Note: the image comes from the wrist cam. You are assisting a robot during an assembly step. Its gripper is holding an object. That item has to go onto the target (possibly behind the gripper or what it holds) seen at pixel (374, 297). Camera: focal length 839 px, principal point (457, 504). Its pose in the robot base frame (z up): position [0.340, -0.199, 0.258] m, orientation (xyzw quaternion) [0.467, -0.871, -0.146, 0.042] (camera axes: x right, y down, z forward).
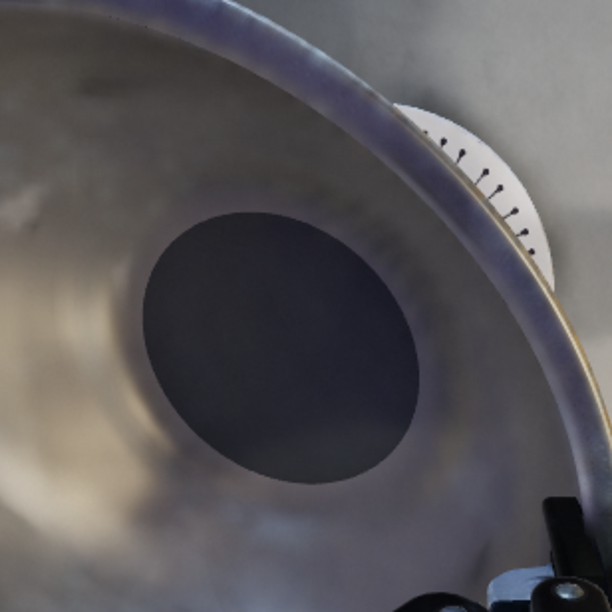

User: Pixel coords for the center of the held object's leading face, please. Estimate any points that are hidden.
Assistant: (279, 360)
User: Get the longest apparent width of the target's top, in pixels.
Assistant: 370 px
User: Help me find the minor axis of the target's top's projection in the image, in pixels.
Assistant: 349 px
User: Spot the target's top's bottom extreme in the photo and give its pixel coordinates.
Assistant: (379, 470)
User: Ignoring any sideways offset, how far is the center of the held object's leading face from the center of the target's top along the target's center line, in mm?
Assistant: Hard to tell from nearly end-on: probably 1 to 27 mm. A look from the side would settle it.
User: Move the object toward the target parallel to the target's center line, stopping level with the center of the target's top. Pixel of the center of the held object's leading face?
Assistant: (298, 350)
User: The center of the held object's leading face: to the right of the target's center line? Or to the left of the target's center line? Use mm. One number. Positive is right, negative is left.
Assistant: -23.3
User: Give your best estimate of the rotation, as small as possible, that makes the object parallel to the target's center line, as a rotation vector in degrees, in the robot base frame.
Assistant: [18, 10, 0]
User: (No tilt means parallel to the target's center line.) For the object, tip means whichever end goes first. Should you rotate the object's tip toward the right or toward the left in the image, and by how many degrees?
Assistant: Toward the left, 9.2°
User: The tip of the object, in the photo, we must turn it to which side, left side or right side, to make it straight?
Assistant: left
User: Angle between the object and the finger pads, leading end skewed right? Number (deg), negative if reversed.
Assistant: 13.7
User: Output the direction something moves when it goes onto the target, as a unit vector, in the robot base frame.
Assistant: [0.00, 0.00, -1.00]
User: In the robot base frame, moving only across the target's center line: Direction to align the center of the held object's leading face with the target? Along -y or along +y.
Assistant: -y
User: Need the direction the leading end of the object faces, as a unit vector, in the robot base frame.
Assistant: [0.17, -0.31, -0.94]
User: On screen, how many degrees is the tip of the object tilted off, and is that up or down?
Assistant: 18.0°, up
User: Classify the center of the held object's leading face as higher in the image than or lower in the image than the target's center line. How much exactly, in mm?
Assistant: lower, 15.7 mm
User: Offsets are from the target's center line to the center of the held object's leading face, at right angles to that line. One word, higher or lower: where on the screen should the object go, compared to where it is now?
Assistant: higher
